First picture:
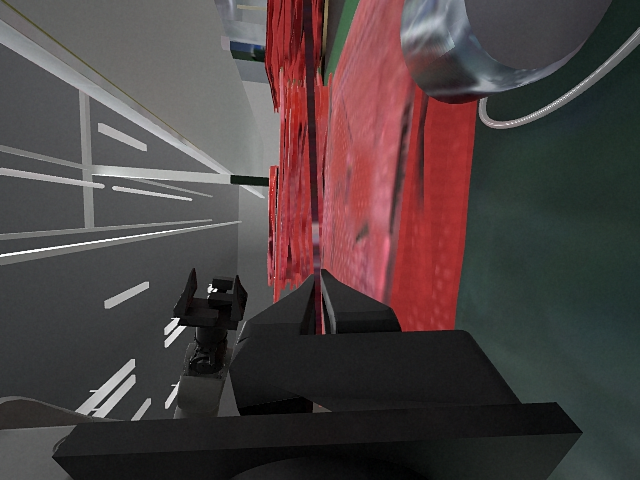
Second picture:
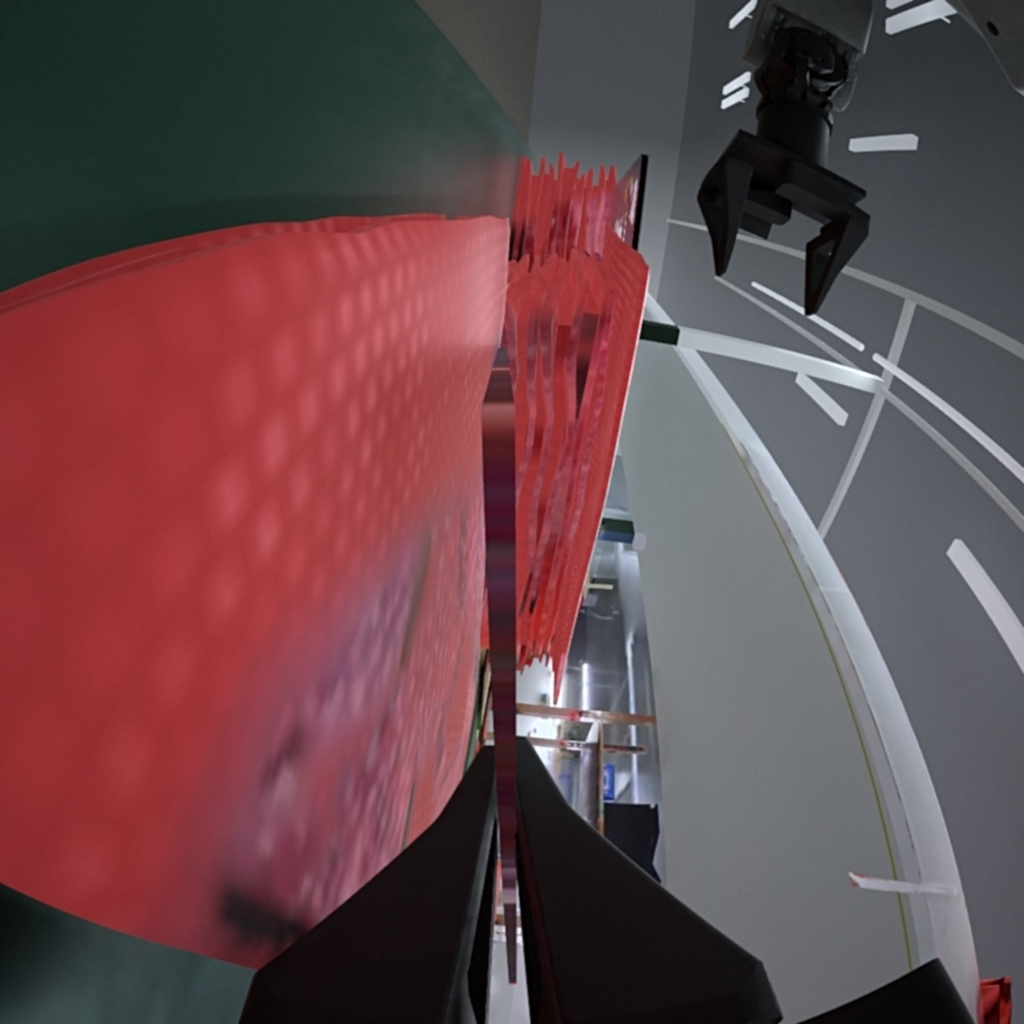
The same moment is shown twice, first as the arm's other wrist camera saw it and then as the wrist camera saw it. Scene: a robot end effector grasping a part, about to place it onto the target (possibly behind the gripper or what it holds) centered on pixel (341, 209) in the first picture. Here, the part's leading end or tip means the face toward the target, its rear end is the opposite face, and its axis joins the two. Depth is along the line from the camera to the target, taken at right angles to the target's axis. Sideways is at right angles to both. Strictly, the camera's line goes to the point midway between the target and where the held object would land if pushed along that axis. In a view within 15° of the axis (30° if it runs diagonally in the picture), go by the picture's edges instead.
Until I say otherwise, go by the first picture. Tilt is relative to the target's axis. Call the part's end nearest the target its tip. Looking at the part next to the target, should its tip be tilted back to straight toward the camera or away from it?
Its tip should be tilted back away from the camera.

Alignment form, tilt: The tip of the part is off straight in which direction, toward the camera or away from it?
The tip is off straight by 6.6° toward the camera.

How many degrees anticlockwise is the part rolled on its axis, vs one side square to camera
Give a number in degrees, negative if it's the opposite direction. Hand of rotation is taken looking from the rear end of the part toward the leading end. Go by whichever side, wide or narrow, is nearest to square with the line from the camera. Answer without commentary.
-7.2

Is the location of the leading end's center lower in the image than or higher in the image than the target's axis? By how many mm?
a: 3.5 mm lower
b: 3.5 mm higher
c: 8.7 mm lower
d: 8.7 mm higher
d

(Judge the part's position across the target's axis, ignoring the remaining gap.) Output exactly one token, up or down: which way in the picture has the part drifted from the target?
up

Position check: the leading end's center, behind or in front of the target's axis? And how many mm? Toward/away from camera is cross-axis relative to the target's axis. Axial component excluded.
2.7 mm behind

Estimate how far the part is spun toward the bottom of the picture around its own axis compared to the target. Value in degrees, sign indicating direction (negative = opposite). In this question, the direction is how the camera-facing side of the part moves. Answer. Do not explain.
10.6

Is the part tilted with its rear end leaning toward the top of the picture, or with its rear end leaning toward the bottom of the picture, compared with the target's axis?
down

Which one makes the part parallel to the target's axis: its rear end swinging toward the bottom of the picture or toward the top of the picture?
up

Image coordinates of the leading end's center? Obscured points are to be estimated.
[317, 197]

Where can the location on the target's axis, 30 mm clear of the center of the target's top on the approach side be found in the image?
[305, 207]

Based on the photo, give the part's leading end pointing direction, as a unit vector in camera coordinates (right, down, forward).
[1.00, -0.03, 0.01]

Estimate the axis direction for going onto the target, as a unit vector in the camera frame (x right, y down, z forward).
[0.99, 0.04, 0.13]

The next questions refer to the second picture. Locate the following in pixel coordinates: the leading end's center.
[502, 703]

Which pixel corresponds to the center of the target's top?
[446, 687]

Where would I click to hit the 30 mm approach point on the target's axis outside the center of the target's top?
[531, 699]

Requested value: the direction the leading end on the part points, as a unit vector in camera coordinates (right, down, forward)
[-1.00, 0.01, -0.01]

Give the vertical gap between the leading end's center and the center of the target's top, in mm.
20.1

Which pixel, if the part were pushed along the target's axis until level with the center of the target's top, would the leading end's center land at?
[448, 695]

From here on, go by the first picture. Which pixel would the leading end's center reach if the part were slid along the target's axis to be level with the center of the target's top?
[341, 199]
